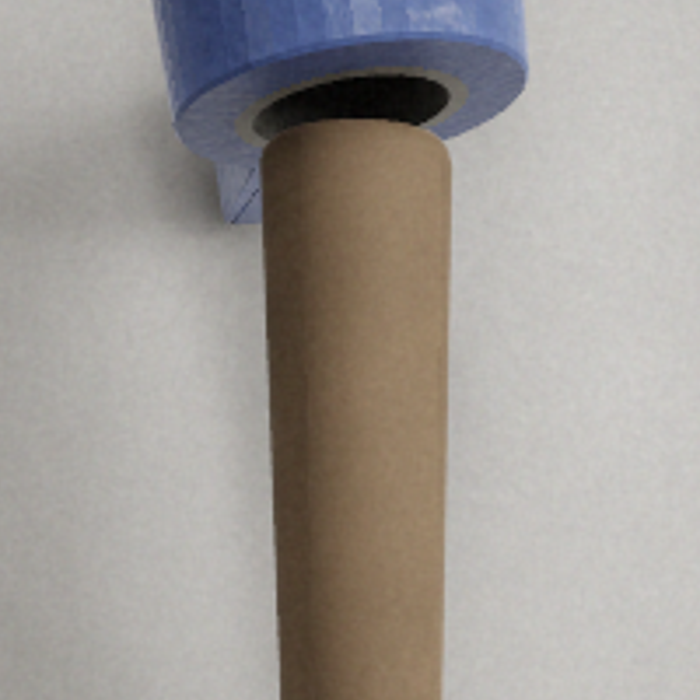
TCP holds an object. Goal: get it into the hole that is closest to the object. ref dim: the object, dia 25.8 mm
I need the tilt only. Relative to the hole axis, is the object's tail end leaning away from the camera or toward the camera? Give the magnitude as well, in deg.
0°

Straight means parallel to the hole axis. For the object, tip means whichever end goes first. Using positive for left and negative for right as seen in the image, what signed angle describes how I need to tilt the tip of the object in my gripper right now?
7°

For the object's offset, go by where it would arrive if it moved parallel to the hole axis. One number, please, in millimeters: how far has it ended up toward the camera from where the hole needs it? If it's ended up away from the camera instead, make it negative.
+3 mm
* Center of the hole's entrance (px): (351, 114)
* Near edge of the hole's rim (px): (346, 78)
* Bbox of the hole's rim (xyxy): [252, 74, 450, 147]
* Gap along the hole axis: 4 mm
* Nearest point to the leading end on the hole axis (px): (355, 149)
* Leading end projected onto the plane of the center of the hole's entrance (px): (351, 106)
